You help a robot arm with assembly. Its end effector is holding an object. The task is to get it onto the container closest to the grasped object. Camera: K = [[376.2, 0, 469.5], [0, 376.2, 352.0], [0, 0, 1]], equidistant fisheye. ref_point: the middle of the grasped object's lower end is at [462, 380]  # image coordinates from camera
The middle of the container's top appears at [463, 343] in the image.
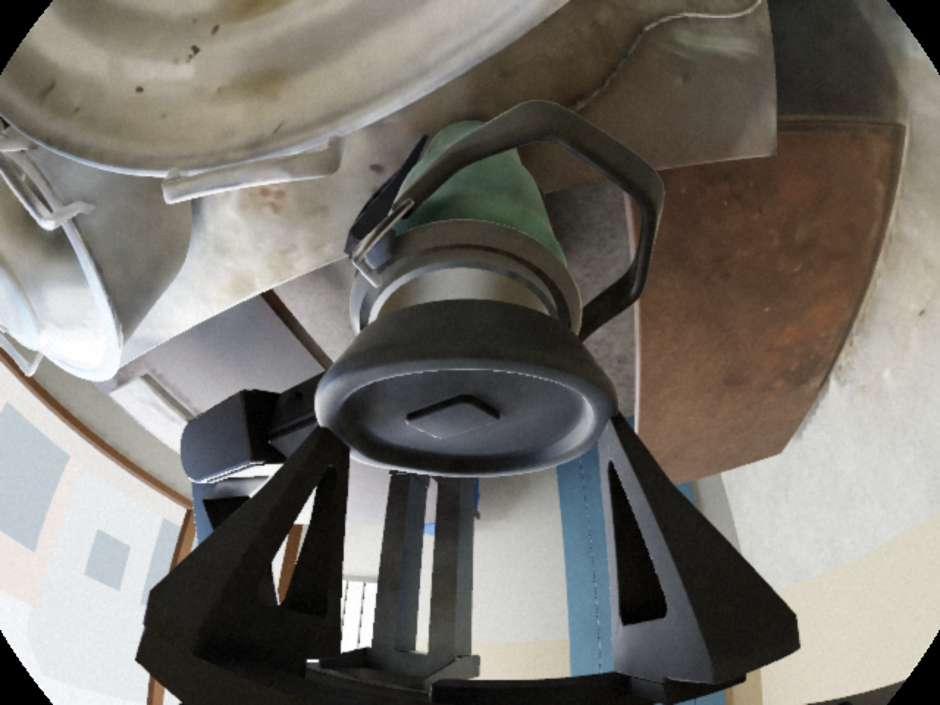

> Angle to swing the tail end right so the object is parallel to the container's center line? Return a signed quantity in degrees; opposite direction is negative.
-1.2
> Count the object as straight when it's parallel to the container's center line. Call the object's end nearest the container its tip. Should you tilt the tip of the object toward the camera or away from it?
away
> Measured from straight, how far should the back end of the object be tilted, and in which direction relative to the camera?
8.6°, toward the camera
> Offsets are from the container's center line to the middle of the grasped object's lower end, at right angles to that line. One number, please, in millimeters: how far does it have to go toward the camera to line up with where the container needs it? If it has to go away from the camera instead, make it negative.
-4 mm
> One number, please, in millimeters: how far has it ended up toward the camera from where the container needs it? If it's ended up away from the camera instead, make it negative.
+4 mm
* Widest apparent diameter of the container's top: 192 px
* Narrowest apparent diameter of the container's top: 138 px
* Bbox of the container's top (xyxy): [367, 262, 559, 400]
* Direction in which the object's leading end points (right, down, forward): [0.01, -0.82, 0.57]
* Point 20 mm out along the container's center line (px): [461, 388]
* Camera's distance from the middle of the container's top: 13.3 cm
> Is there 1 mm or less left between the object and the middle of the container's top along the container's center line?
No
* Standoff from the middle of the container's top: 20 mm
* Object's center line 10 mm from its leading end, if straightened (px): [461, 406]
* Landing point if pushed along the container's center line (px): [464, 336]
